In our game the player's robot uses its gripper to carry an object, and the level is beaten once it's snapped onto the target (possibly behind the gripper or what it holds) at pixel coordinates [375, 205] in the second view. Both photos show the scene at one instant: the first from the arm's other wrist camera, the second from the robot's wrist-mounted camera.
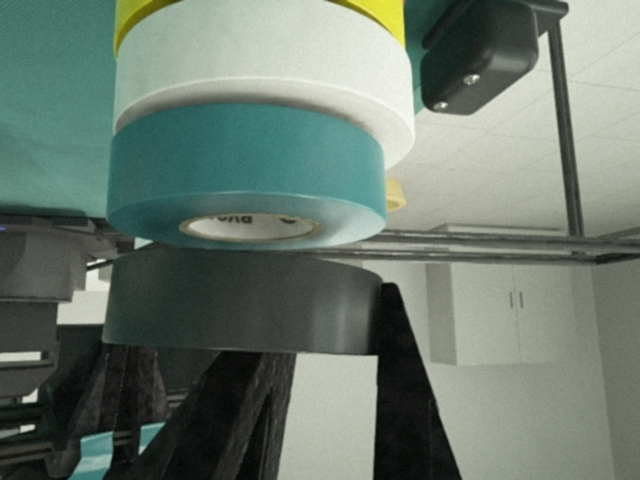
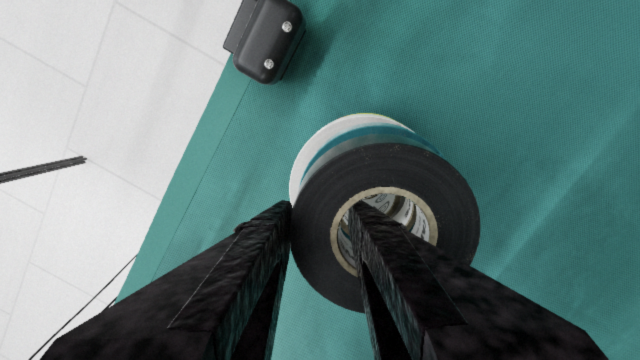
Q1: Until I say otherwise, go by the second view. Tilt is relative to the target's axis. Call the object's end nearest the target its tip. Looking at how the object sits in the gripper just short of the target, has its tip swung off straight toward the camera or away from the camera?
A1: Its tip has swung 4° toward the camera.

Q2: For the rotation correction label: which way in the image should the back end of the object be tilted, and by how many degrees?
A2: Left, 2°

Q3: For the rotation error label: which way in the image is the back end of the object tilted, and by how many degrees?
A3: Right, 2°
